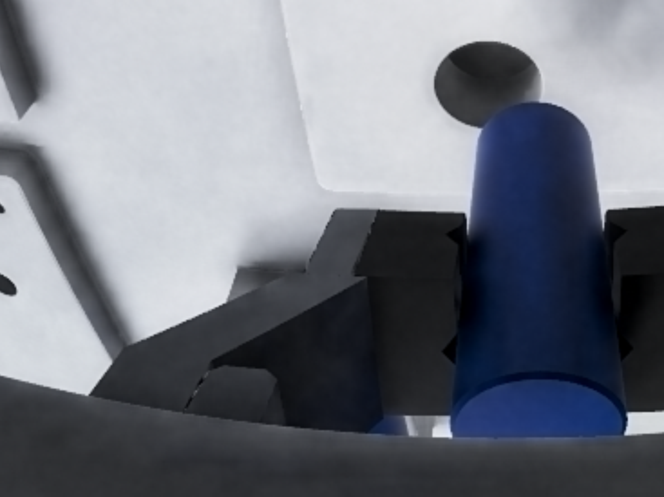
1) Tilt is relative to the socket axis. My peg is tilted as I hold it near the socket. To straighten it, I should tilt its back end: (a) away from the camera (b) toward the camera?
a

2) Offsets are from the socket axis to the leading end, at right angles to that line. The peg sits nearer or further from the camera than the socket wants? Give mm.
Nearer, 1.0 mm.

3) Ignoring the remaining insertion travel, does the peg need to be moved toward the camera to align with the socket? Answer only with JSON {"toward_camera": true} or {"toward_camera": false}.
{"toward_camera": false}

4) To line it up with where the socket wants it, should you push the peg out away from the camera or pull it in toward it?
Push out

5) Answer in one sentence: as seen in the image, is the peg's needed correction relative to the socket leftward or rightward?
Its needed correction is leftward.
